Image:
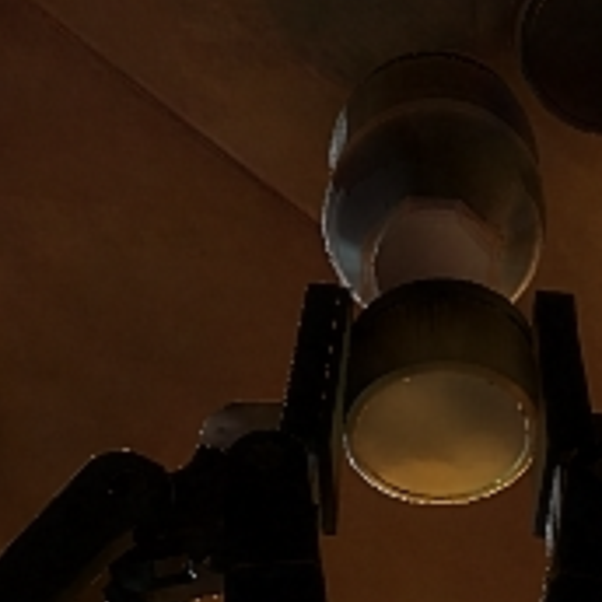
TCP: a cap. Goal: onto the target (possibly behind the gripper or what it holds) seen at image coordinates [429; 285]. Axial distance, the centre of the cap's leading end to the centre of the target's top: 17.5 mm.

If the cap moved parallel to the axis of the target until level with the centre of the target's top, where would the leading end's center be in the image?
(440, 323)
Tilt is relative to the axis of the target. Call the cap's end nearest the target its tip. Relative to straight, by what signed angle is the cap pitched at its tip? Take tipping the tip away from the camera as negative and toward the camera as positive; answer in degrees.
+18.8°
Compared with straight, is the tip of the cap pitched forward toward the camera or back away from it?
The tip is pitched forward toward the camera.
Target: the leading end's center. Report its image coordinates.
(440, 356)
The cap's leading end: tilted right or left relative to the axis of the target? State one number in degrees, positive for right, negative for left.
-0.8
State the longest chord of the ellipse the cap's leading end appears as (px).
189 px
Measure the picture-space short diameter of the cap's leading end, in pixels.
148 px
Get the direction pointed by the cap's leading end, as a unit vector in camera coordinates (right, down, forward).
[-0.01, -0.54, 0.84]
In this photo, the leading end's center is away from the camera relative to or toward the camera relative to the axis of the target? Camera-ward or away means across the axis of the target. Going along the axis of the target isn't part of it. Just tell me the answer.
Away
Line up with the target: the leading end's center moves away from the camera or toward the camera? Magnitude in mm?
Toward, 7.5 mm
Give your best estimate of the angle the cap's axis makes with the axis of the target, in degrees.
18.9°
